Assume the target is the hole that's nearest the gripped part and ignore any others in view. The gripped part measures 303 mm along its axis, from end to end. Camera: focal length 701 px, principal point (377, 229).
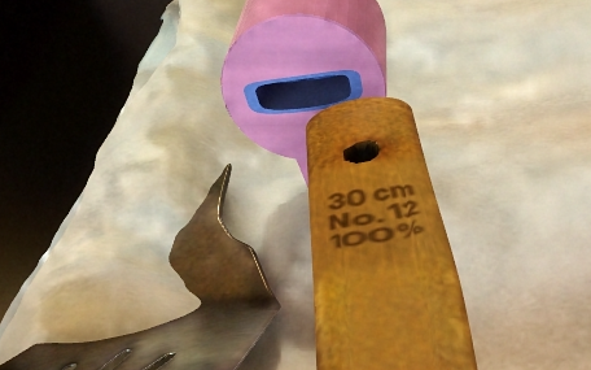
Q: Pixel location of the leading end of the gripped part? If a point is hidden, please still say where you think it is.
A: (357, 112)
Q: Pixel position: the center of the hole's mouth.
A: (303, 93)
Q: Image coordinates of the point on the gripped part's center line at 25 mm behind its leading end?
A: (368, 179)
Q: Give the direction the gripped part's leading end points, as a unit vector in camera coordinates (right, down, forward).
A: [-0.10, -0.63, 0.77]
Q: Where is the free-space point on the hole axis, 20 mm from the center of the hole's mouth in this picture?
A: (296, 140)
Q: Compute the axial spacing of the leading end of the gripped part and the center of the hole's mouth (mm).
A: 19.7
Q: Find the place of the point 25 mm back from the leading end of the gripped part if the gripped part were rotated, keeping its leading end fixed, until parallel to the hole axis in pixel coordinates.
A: (353, 184)
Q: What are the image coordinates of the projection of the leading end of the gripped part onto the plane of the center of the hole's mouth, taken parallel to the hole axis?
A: (360, 67)
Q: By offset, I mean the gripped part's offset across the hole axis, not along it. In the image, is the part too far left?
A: No
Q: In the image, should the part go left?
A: Yes
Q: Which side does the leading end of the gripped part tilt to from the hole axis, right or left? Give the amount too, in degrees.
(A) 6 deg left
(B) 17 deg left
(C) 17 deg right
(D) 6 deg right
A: A
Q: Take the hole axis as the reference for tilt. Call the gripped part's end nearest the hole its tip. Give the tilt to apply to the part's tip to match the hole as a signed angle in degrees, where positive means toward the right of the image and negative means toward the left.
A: +6°
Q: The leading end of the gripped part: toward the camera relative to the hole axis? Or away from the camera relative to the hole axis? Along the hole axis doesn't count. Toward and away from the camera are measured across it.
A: toward
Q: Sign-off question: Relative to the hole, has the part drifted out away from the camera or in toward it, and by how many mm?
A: In toward the camera, 8.9 mm
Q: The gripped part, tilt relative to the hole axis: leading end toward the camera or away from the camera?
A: away
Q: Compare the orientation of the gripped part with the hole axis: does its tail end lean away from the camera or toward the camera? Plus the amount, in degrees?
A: 3 deg toward
